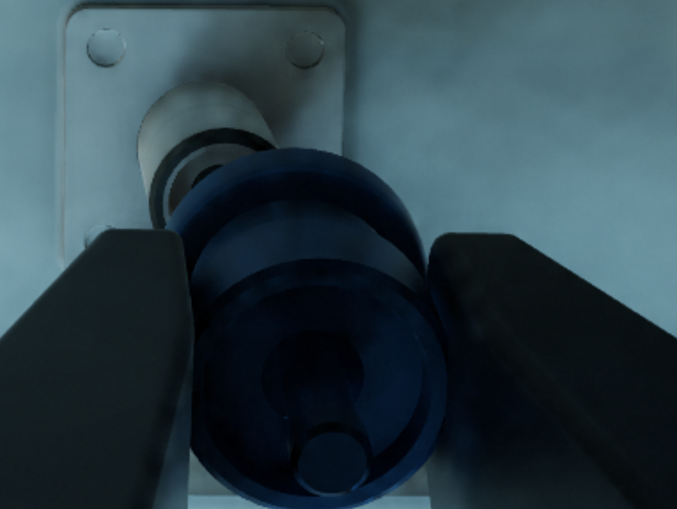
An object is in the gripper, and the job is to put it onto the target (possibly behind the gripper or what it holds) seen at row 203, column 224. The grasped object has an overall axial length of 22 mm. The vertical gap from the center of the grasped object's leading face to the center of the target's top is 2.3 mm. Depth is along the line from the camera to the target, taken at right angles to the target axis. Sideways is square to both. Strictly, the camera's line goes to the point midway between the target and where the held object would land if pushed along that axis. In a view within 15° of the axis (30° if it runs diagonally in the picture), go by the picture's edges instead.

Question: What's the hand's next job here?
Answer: Tilt the object's rear end 4° to the right and 6° nearer to the camera, pivoting on its leading end. Move the object 1.9 mm to the left and 4.3 mm nearer to the camera. Then guide it straight on.
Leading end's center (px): (288, 271)
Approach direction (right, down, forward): [-0.03, -0.18, 0.98]
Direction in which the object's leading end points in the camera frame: [-0.01, -0.30, 0.95]
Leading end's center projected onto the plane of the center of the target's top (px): (283, 260)
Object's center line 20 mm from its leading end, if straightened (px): (339, 388)
